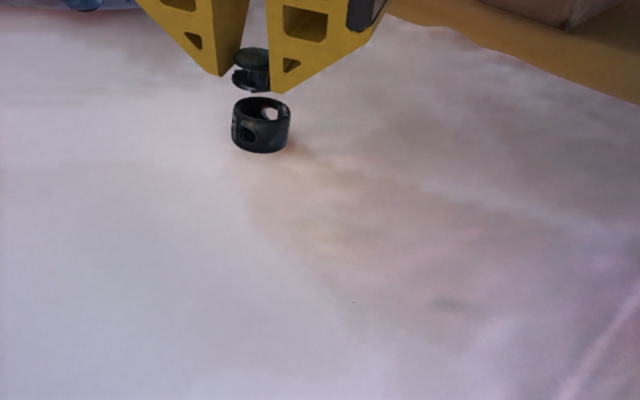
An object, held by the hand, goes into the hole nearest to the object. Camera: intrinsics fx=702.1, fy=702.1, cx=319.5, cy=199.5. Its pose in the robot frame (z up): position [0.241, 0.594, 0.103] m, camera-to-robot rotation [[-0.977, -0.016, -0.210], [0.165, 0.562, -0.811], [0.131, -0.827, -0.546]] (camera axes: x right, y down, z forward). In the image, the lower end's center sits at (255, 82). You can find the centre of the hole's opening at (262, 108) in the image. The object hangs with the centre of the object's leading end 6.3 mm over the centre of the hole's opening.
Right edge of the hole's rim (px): (286, 111)
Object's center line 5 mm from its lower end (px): (256, 65)
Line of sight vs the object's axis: 64.2°
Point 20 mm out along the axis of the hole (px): (268, 40)
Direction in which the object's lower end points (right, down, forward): [-0.13, 0.81, 0.57]
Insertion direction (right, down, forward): [-0.13, 0.83, 0.55]
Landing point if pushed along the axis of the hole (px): (253, 102)
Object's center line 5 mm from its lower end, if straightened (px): (256, 65)
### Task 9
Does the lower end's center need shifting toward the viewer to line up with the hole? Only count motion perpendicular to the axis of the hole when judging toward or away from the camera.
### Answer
Yes
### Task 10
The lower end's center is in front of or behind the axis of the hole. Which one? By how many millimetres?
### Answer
Behind, 3.2 mm
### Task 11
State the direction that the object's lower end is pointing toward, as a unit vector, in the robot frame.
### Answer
[0.00, -0.03, -1.00]
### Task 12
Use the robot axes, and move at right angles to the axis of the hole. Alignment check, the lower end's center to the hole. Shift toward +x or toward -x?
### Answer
-x
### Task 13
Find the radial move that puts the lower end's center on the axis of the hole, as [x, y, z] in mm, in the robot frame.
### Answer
[-2.2, 3.6, 0.0]
